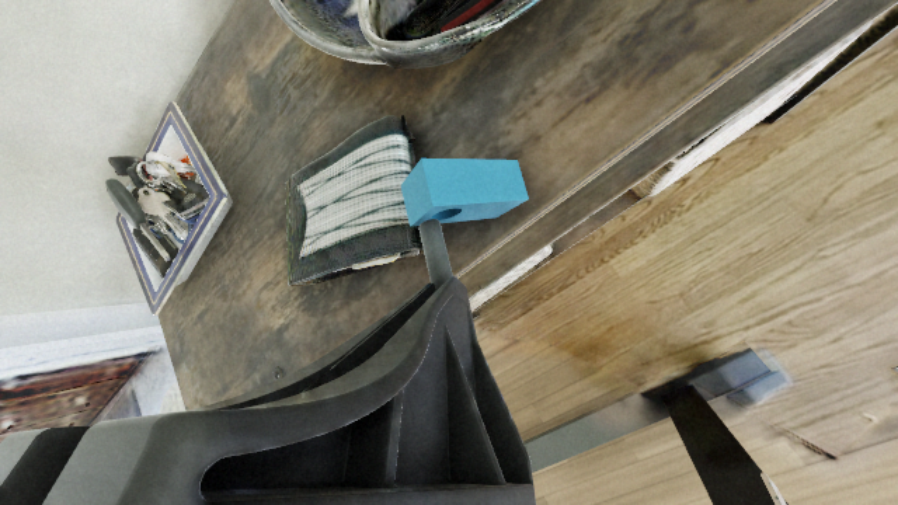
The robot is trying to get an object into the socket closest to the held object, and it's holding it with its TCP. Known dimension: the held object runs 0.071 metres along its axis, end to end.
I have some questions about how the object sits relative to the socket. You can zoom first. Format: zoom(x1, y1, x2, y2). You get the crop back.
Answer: zoom(350, 180, 500, 330)
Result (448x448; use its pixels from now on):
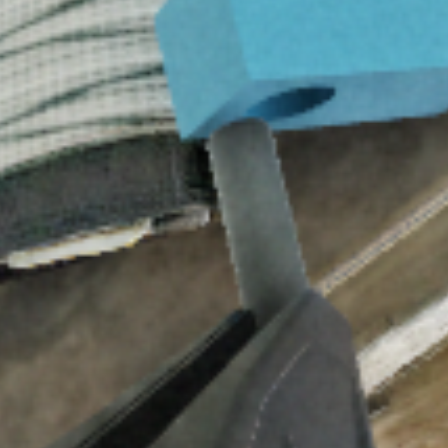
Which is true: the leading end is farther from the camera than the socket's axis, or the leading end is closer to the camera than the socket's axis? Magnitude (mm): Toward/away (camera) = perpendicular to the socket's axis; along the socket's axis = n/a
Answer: Unclear from this view: probably between 1.0 mm farther and 12.0 mm farther. A closer look or another angle would help.
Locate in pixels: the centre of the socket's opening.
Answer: (289, 104)
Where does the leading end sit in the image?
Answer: (236, 125)
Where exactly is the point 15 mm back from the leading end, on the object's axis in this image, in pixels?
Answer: (257, 214)
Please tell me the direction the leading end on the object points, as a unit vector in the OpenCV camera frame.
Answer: [-0.23, -0.96, 0.14]
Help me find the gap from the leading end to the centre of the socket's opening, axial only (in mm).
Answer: 0.4
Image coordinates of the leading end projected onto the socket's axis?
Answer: (290, 106)
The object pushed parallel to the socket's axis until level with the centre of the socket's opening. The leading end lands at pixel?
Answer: (236, 123)
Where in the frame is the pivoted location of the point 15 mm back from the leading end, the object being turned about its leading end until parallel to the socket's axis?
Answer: (257, 214)
